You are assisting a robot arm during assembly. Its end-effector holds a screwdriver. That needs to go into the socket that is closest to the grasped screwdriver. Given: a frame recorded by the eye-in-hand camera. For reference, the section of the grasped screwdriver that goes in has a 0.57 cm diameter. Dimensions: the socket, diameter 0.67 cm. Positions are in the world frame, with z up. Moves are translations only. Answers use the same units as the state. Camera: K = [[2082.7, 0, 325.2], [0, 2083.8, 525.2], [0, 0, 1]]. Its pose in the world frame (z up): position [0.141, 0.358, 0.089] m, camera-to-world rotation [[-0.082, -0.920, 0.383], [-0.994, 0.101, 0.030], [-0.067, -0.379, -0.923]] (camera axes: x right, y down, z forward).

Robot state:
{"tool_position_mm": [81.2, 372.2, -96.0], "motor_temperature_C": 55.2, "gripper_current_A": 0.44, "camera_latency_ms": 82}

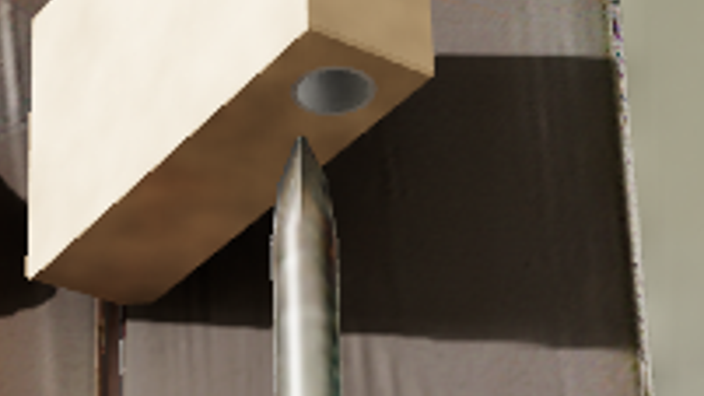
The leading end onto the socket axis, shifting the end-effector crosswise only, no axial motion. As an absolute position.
[81.1, 369.2, -97.8]
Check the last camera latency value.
82 ms
